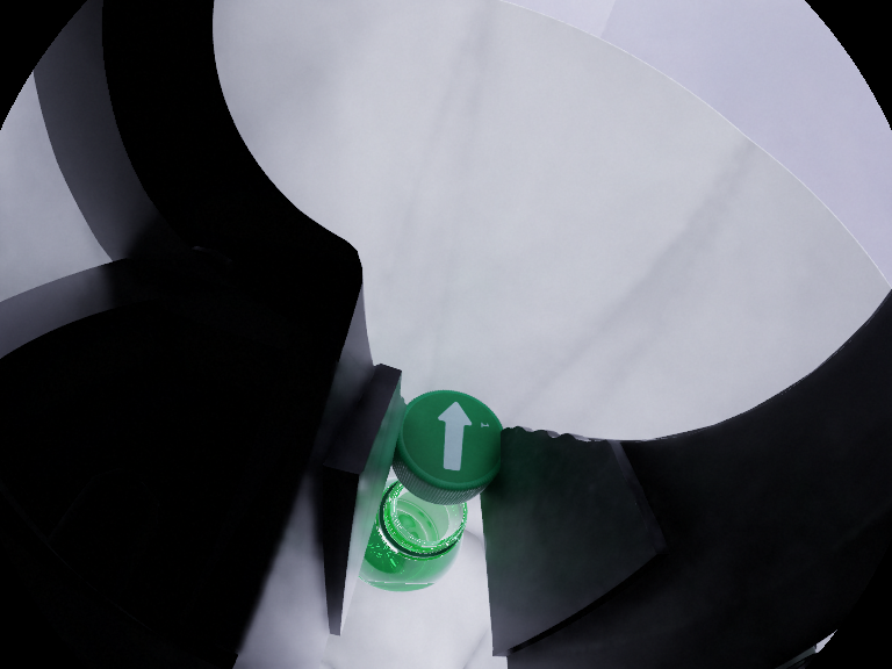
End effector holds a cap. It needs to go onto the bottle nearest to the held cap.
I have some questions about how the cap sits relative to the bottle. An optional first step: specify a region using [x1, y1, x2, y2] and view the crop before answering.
[320, 360, 530, 570]
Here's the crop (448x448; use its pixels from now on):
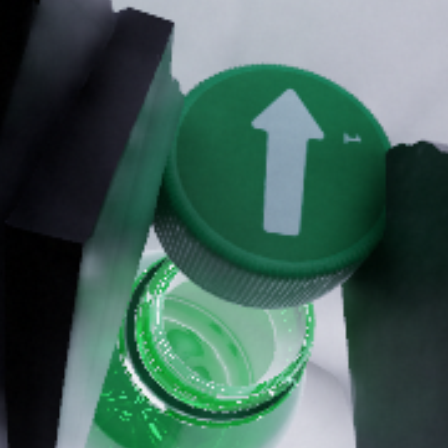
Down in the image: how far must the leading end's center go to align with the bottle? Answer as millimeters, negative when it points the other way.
+11
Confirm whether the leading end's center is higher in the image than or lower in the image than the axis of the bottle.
higher
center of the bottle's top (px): (236, 316)
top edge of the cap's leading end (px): (261, 108)
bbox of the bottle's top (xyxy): [152, 240, 316, 395]
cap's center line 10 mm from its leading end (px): (280, 169)
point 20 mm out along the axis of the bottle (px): (271, 284)
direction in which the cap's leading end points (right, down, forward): [-0.23, 0.70, 0.68]
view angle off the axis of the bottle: 17°
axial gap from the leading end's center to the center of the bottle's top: 19 mm
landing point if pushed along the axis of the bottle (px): (232, 245)
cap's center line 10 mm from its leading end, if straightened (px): (283, 174)
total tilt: 4°
